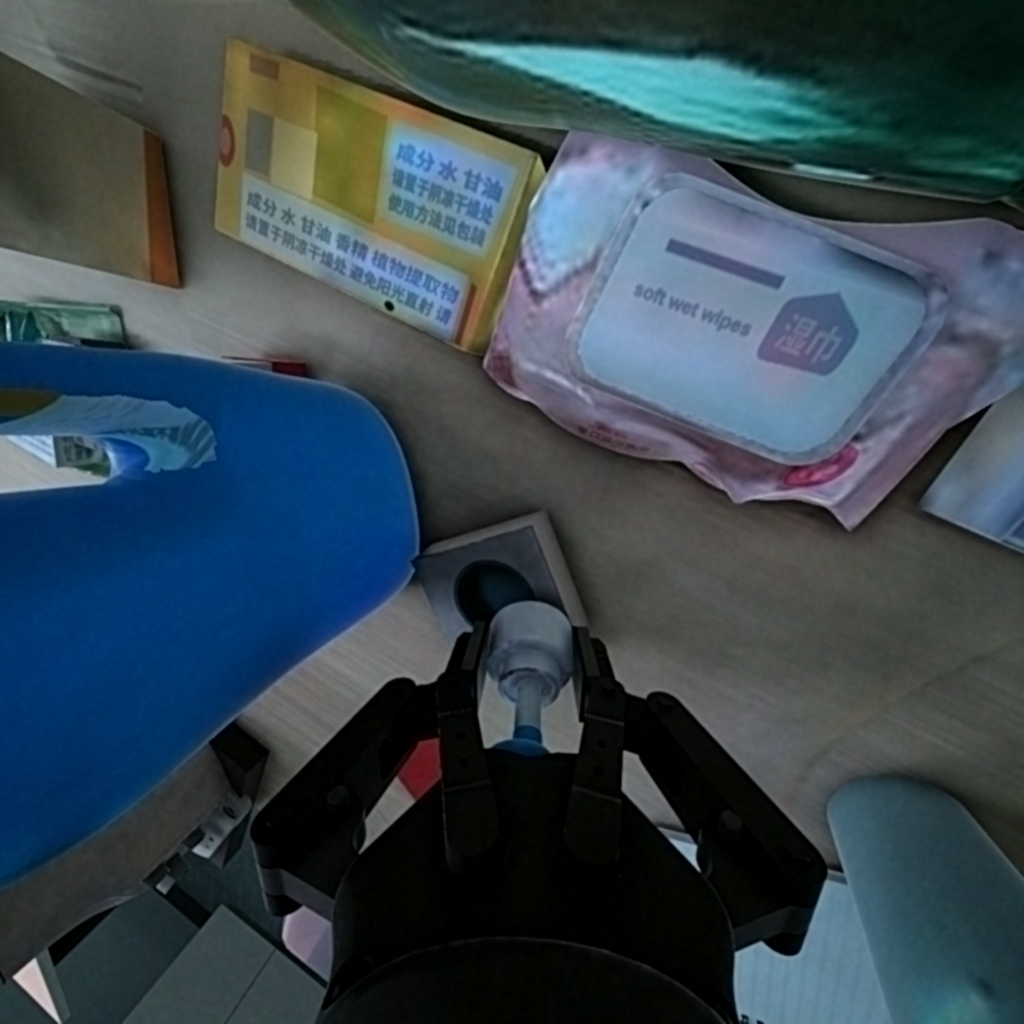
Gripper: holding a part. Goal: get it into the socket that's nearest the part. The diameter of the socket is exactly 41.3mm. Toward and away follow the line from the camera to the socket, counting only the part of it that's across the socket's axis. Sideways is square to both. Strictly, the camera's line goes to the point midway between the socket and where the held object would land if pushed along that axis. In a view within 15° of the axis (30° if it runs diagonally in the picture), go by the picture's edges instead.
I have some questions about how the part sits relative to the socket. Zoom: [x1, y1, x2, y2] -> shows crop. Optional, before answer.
[430, 480, 760, 810]
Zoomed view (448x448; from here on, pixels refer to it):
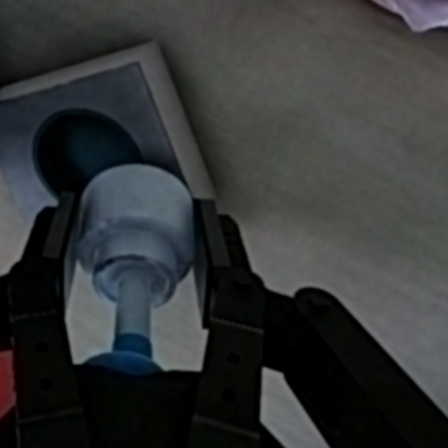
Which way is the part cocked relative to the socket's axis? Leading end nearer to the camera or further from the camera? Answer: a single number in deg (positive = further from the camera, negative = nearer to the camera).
-1
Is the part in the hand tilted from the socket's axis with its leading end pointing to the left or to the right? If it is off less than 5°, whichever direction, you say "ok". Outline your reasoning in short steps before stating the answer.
Leading end at (136, 207)
50 mm back along its center line: (133, 339)
If it were straight, that would be at (85, 311)
The difference has a component of 57.6 px to the right
At about 3.73 px/mm, that's 57.6 / 3.73 = 15.4 mm
Its back end leans asin(15.4 / 50) = 18° that way, so its leading end points to the left
=> left
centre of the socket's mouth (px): (86, 164)
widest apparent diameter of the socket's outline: 110 px
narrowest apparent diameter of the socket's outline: 88 px
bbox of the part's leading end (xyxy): [81, 163, 192, 247]
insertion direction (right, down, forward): [0.33, -0.29, 0.90]
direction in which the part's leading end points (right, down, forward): [0.06, -0.46, 0.89]
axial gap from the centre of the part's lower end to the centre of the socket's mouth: 6.5 mm
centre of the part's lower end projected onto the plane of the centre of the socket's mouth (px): (141, 197)
